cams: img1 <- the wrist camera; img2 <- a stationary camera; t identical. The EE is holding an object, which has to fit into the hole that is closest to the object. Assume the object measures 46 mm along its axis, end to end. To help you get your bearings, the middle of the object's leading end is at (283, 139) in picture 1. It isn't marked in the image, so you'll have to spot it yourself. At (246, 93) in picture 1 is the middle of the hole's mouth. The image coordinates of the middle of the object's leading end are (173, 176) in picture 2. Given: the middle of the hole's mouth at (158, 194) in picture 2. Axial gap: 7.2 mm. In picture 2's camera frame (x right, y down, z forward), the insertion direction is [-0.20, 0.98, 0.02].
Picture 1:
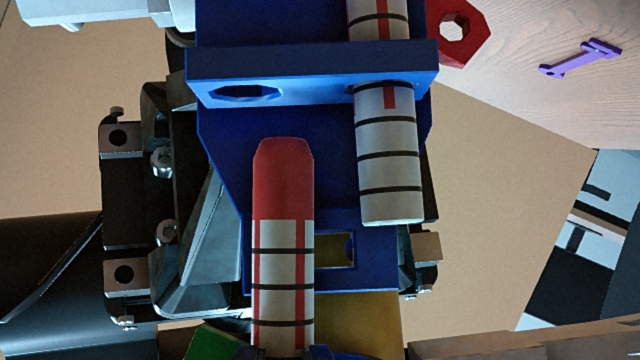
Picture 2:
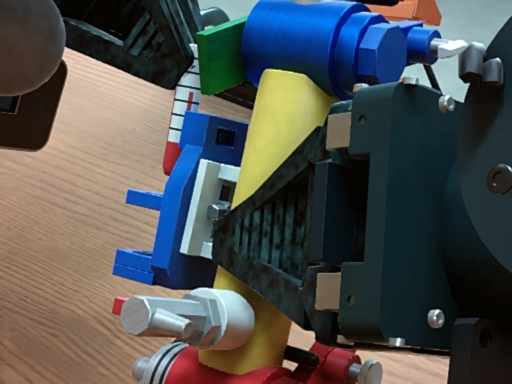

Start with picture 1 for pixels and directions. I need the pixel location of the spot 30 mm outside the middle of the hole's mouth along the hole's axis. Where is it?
(255, 297)
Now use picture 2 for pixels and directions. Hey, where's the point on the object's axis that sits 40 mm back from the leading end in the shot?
(193, 62)
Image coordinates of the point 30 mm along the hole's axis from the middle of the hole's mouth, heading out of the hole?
(175, 109)
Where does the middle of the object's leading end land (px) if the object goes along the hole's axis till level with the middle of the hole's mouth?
(169, 196)
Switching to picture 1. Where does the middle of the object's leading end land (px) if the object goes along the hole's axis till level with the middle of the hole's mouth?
(281, 92)
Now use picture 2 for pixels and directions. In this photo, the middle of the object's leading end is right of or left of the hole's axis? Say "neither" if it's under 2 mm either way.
Right
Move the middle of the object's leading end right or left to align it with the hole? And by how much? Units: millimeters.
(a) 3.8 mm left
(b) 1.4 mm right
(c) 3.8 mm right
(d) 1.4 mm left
a
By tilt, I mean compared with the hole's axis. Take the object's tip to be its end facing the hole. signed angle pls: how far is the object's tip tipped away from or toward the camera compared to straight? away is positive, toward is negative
+3°
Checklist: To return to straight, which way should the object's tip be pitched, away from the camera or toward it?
The tip should be pitched 3° toward the camera.
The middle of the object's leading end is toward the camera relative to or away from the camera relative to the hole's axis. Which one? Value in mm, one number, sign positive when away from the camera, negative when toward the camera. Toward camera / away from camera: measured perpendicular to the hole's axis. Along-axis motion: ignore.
+3.7
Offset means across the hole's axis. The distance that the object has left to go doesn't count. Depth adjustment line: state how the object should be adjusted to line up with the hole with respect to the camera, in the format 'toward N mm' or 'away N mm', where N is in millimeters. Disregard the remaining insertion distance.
toward 3.7 mm
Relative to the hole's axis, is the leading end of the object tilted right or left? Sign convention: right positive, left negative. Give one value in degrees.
+1
